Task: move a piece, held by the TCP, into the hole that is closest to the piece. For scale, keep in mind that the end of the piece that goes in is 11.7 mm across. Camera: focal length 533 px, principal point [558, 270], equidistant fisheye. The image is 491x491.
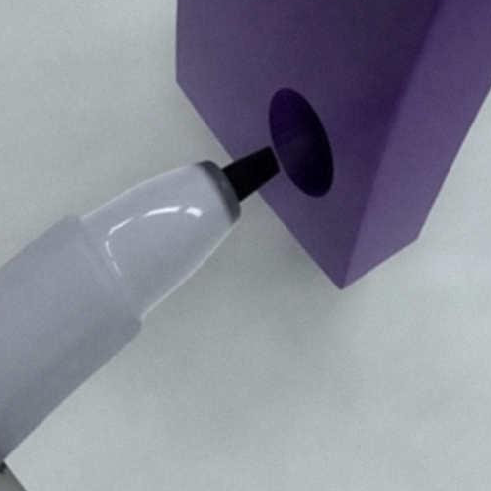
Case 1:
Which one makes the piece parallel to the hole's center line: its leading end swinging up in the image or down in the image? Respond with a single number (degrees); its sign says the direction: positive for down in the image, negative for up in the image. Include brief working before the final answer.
Leading end at [277, 156]
30 mm back along its center line: [85, 288]
If it were straight, that would be at [74, 269]
The difference has a component of 23.3 px down in the image
At about 8.86 px/mm, that's 23.3 / 8.86 = 2.6 mm
Its back end leans asin(2.6 / 30) = 5° that way, so its leading end points up in the image
Answer: +5

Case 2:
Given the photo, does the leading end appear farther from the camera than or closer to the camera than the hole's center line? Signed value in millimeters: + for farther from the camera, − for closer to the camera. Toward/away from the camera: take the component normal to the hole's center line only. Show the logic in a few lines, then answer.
Leading end at [277, 156], hole at [298, 143]
Gap along the axis ≈ 4.9 mm
Pushed straight in, it lands at [307, 142]
Its miss has a component of 8.3 px closer to the camera
Scale that way ≈ 3.36 px/mm
Offset = 8.3 / 3.36 = 2.5 mm
Answer: -2.5

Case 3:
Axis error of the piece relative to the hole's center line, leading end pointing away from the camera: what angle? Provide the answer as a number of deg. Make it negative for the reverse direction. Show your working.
If it were straight, the piece would be seen about 65° from end-on
It's seen about 69° from end-on
Its back end leans 69 - 65 = 4° farther from the camera, so its leading end points closer to the camera
Answer: -4

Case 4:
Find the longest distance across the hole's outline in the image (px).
115 px

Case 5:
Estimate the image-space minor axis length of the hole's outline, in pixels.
54 px

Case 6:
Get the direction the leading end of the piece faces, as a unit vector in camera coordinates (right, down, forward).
[0.55, -0.56, 0.62]

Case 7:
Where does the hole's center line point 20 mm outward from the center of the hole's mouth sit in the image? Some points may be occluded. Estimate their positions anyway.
[173, 206]

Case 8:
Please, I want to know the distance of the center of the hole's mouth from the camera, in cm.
7.7 cm

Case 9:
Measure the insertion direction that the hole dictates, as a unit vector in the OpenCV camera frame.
[0.53, -0.49, 0.69]

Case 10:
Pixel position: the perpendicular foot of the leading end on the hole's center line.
[269, 157]
